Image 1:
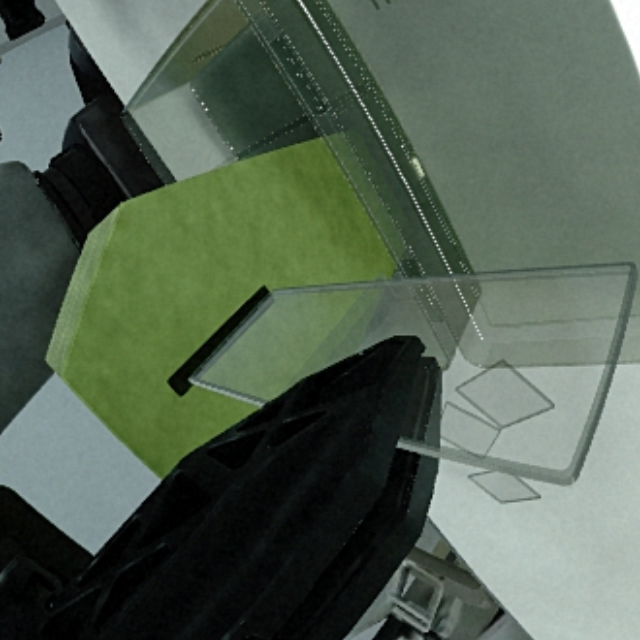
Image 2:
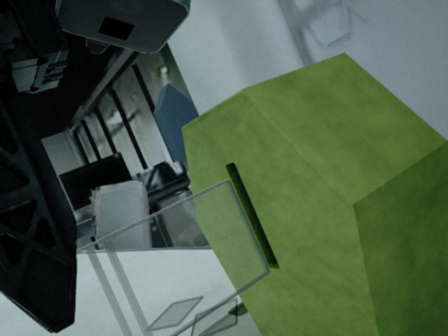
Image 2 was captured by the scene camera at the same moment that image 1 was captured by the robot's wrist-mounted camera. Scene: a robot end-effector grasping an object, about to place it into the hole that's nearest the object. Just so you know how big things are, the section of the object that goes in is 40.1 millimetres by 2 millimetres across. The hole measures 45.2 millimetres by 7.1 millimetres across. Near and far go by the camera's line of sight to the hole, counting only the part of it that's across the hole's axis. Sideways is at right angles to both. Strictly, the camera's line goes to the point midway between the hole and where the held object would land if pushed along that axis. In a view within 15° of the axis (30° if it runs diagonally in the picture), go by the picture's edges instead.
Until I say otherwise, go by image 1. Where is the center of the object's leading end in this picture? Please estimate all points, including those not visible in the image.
x=233, y=334
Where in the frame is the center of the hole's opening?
x=223, y=338
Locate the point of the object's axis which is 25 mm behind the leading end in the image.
x=276, y=337
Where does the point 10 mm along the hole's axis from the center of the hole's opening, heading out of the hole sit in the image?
x=239, y=340
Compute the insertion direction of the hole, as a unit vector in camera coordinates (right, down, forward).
[-0.64, 0.01, 0.77]
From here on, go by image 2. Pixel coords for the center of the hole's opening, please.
x=252, y=216
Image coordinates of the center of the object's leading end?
x=249, y=225
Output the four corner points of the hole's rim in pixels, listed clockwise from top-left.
x=224, y=165, x=234, y=162, x=280, y=268, x=269, y=268
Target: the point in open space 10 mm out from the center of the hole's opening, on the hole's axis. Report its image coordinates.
x=232, y=227
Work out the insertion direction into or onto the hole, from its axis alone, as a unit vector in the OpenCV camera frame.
[0.78, -0.37, 0.51]
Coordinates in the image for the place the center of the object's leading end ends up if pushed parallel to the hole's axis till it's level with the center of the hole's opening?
x=254, y=222
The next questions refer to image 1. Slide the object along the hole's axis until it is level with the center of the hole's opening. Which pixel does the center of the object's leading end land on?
x=229, y=333
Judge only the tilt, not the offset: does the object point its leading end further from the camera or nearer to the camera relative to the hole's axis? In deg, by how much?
Further, 1°
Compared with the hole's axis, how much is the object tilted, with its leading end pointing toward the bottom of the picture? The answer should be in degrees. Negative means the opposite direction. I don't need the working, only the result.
0
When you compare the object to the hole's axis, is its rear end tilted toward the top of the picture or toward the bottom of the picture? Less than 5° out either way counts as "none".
none
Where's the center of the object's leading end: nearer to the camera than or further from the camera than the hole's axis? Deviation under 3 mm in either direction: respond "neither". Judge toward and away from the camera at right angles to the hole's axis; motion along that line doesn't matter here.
neither
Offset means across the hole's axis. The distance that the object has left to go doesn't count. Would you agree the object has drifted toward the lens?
No
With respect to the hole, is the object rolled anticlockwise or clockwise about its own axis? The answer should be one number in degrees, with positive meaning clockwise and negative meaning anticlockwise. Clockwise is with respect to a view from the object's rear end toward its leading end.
-2
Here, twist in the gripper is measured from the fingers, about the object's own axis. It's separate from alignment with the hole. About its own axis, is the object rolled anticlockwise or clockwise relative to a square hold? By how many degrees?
Anticlockwise, 1°
